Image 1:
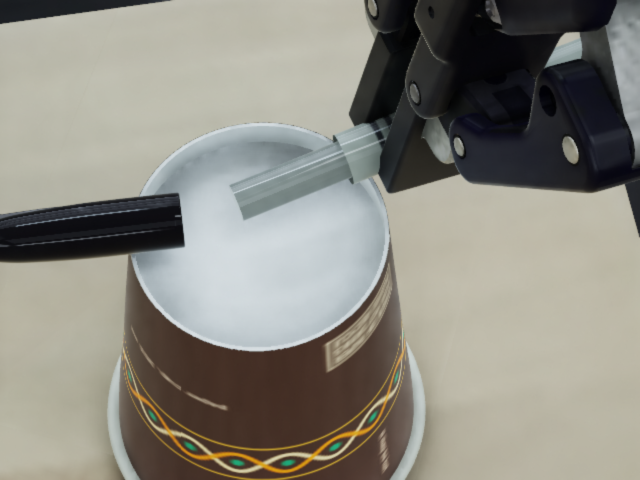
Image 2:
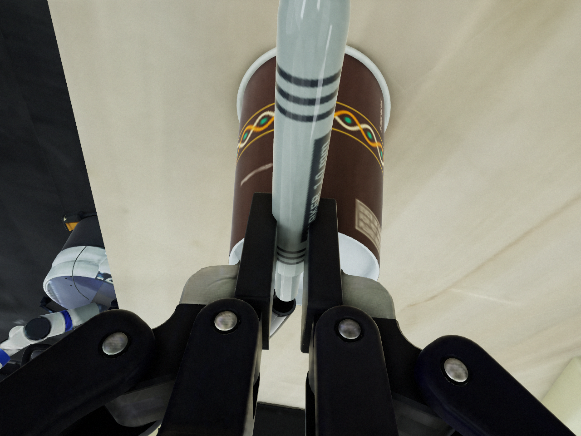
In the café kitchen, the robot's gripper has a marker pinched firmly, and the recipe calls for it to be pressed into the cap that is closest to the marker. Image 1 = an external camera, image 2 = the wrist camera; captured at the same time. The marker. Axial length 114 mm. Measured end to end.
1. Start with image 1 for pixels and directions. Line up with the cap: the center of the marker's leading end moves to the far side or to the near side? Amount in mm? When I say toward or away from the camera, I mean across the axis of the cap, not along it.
far side, 1 mm

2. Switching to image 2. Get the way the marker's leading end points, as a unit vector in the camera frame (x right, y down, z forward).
[-0.05, 0.56, 0.83]

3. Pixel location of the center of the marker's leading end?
(286, 290)

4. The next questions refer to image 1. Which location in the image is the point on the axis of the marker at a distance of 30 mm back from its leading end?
(355, 154)

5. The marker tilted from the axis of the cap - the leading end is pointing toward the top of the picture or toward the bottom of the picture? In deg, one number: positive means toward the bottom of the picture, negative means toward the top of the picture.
15

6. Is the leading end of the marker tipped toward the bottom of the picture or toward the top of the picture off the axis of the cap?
down

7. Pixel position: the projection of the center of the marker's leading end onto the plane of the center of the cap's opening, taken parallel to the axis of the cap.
(181, 209)

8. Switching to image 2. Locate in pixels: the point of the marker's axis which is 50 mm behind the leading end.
(293, 221)

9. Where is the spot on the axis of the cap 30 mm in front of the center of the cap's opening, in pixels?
(305, 267)

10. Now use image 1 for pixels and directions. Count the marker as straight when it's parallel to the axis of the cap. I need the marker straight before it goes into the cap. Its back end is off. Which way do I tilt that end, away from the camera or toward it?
Toward the camera.

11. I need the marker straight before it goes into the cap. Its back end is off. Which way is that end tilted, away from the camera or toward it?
Away from the camera.

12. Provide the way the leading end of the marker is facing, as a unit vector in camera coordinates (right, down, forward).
[-0.92, 0.38, -0.10]

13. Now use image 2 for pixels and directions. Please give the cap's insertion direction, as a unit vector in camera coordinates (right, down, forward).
[-0.30, 0.59, 0.75]

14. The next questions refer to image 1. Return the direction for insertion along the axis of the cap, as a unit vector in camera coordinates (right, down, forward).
[-0.99, 0.12, -0.08]

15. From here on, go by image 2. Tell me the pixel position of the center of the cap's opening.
(282, 301)

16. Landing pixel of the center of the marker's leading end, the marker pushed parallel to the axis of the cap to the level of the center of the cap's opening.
(277, 303)

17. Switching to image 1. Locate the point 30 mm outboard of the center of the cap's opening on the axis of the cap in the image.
(311, 204)

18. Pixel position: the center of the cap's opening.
(182, 219)

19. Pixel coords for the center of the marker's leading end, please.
(236, 203)
